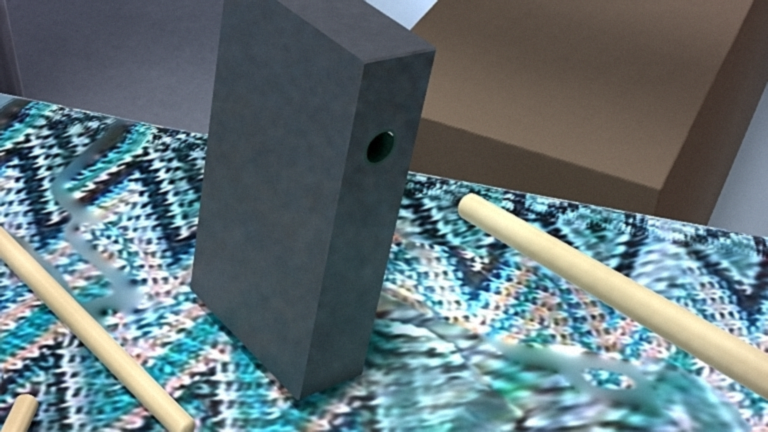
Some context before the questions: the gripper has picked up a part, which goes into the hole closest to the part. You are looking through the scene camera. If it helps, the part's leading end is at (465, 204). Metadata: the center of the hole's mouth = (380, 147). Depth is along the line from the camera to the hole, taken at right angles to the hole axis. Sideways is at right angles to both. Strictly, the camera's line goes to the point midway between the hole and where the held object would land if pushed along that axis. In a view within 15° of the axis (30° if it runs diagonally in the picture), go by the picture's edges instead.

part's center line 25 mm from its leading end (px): (543, 248)
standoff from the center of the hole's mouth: 29.7 mm
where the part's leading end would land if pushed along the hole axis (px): (381, 140)
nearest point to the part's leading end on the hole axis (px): (464, 211)

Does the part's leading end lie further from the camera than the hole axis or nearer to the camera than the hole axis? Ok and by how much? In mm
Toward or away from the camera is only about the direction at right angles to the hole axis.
1.5 mm nearer

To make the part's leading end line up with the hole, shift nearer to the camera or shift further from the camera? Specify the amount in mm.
1.5 mm further

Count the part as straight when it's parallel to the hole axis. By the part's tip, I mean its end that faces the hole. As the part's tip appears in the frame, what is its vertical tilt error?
Tip tilted down

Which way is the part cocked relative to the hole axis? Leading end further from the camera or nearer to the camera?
further

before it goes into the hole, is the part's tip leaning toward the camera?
no
